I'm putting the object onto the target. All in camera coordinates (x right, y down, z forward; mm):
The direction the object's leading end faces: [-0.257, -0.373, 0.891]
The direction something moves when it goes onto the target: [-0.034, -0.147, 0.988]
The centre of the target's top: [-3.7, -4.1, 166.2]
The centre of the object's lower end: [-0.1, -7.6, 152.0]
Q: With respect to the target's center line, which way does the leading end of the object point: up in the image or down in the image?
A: Up
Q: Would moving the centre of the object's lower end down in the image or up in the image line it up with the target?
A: Down
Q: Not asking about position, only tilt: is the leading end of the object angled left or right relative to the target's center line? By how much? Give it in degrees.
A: 13 degrees left
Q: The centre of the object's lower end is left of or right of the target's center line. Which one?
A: Right
